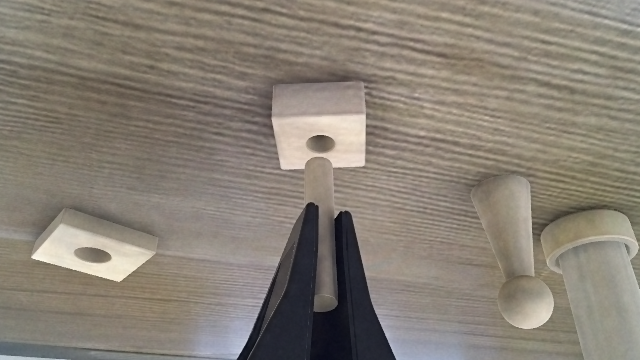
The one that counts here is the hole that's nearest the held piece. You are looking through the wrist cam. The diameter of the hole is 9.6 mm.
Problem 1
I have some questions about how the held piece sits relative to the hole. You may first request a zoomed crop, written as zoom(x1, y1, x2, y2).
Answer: zoom(190, 90, 380, 280)
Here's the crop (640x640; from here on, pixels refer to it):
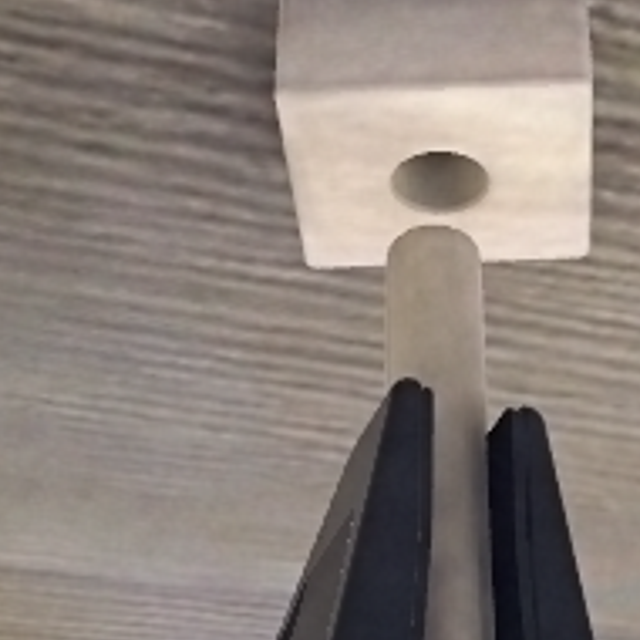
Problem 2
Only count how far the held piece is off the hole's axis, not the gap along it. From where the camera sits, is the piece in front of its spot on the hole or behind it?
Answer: in front
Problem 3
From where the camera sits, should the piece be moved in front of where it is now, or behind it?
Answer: behind
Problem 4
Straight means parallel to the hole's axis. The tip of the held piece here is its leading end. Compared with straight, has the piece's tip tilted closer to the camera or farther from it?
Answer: Farther from the camera.
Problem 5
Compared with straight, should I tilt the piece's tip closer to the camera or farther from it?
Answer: Closer to the camera.
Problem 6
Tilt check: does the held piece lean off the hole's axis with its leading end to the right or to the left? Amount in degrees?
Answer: 1° left
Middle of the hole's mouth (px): (439, 185)
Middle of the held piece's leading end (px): (433, 254)
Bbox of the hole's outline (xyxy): [391, 155, 487, 215]
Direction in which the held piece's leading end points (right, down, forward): [-0.02, -0.75, 0.66]
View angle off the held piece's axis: 47°
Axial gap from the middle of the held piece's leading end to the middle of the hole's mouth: 13 mm
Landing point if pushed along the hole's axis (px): (432, 142)
